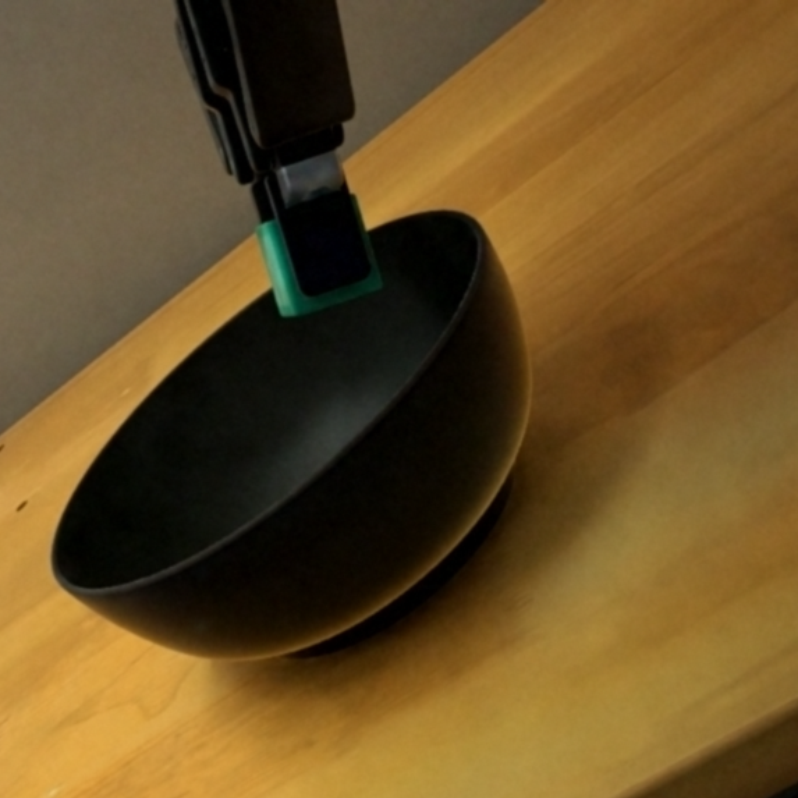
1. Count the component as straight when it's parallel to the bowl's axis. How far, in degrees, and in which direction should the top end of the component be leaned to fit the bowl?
23° to the left

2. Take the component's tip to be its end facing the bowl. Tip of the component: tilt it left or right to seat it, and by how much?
Right by 23°

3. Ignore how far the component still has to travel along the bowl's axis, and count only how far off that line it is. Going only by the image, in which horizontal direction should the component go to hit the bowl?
Leftward

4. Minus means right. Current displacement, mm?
-37.1 mm

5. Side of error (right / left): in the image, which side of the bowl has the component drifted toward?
Right

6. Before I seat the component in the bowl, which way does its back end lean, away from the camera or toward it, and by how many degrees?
Away from the camera, by 14 degrees.

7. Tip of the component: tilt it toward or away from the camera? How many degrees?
Away, 14°

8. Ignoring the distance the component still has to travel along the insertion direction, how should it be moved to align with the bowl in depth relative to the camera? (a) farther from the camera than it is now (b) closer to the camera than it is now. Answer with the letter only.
a

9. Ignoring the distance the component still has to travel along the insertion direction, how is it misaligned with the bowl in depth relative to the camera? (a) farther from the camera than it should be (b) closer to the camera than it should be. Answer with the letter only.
b

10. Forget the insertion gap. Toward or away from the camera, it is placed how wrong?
Too much toward the camera
